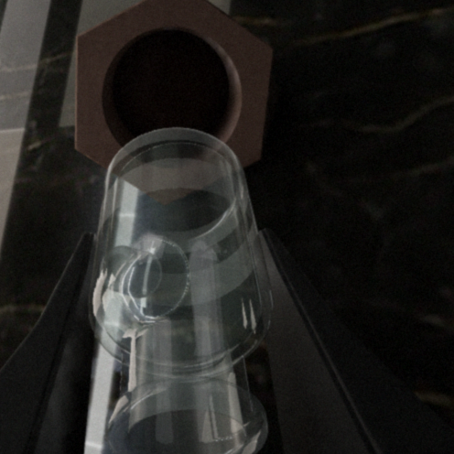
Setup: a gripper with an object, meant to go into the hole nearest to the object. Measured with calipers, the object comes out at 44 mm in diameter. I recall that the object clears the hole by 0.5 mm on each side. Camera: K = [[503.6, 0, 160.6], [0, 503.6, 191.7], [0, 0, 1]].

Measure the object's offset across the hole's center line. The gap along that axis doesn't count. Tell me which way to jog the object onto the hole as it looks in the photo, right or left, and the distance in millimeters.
Left, 0.9 millimeters
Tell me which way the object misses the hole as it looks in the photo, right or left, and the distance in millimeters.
Right, 0.9 millimeters
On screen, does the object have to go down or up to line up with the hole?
Up
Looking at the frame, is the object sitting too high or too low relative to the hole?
Too low
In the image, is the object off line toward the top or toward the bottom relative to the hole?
Toward the bottom
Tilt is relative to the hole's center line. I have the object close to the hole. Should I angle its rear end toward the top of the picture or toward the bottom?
Top
